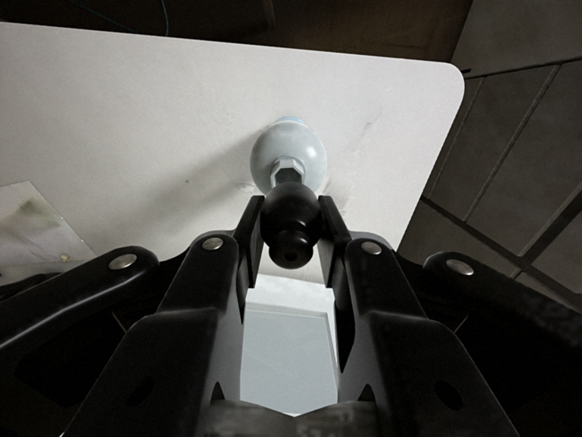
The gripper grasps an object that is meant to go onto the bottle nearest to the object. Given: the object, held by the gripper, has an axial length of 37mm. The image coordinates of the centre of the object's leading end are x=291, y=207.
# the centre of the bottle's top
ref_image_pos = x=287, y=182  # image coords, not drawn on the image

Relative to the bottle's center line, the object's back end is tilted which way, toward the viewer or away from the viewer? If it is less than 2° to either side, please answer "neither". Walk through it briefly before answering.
Leading end at x=291, y=207
30 mm back along its center line: x=291, y=244
If it were straight, that would be at x=291, y=244
The difference has a component of 0.0 px away from the viewer
At about 2.15 px/mm, that's 0.0 / 2.15 = 0.0 mm
Its back end leans asin(0.0 / 30) = 0° that way
Final answer: neither
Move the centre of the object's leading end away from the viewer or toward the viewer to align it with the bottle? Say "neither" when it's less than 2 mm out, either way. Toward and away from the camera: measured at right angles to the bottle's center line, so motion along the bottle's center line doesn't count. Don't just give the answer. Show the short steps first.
Leading end at x=291, y=207, bottle at x=287, y=182
Gap along the axis ≈ 28.8 mm
Pushed straight on, it lands at x=290, y=186
Its miss has a component of 4.5 px away from the viewer
Scale that way ≈ 1.5 px/mm
Offset = 4.5 / 1.5 = 3.0 mm
Final answer: Toward
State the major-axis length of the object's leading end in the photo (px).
54 px
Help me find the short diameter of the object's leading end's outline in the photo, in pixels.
48 px
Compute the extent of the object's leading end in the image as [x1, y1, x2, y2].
[263, 181, 318, 229]
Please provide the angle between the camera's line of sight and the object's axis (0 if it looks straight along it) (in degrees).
27°
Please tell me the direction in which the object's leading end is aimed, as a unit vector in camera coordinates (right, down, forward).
[0.00, -0.51, 0.86]
